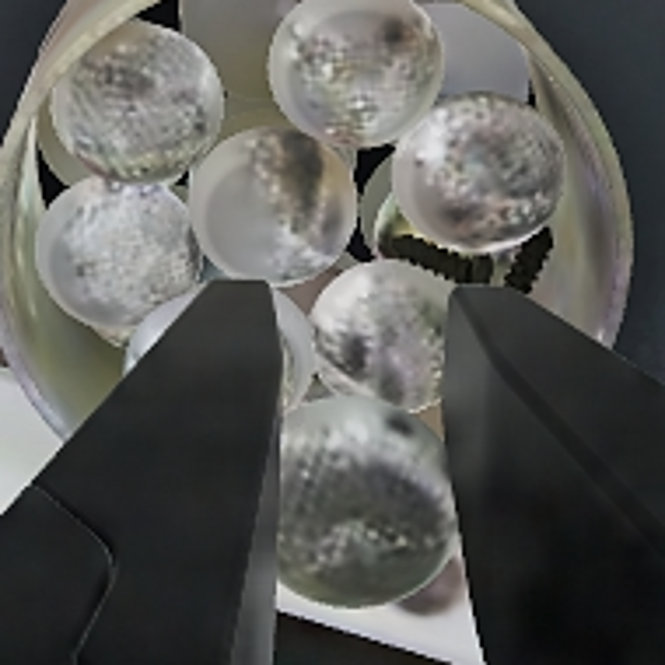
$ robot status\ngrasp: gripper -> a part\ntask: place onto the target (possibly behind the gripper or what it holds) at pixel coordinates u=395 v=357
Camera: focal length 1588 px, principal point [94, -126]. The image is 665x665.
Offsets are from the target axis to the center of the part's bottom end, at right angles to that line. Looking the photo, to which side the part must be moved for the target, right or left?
Right

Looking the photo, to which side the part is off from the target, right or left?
Left

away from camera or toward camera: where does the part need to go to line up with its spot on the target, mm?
away from camera, 11.5 mm
